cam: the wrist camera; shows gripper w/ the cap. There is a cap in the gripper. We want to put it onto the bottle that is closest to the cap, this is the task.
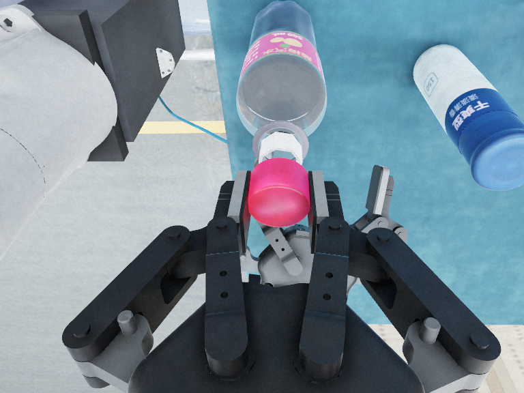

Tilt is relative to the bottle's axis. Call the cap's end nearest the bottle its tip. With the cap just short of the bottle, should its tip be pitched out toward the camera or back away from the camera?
Back away from the camera
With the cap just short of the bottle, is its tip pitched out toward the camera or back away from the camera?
Out toward the camera
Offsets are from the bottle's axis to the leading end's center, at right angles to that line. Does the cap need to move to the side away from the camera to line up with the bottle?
Yes
